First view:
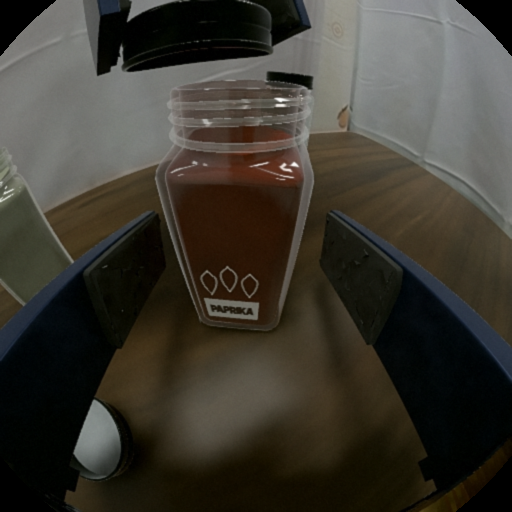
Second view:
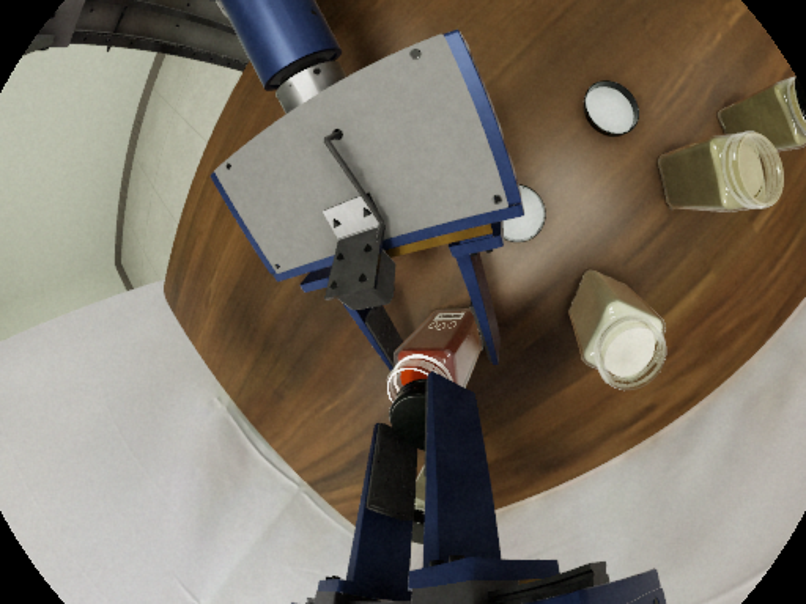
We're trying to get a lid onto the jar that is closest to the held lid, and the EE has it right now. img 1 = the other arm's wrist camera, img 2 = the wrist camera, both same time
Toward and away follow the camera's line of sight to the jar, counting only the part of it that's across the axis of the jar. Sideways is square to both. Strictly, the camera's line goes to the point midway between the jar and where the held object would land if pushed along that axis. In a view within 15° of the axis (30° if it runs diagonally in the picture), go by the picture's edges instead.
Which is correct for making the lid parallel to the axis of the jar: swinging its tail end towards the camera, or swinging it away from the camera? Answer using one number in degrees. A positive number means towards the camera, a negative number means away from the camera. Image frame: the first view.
2
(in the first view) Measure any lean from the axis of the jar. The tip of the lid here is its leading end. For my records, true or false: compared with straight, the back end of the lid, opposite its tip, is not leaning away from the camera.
False
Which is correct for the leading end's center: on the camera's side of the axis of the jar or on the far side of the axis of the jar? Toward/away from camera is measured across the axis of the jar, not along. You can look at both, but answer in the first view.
far side
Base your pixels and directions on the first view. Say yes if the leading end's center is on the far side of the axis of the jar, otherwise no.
yes
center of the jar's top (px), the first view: [239, 82]
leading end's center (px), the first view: [197, 57]
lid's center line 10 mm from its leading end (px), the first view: [195, 26]
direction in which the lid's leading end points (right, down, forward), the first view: [0.00, 0.69, 0.72]
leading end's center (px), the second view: [431, 410]
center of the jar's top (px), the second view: [414, 394]
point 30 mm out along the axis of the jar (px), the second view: [392, 426]
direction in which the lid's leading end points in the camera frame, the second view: [0.35, -0.31, 0.88]
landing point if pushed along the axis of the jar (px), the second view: [436, 402]
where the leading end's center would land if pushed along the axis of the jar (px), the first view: [198, 83]
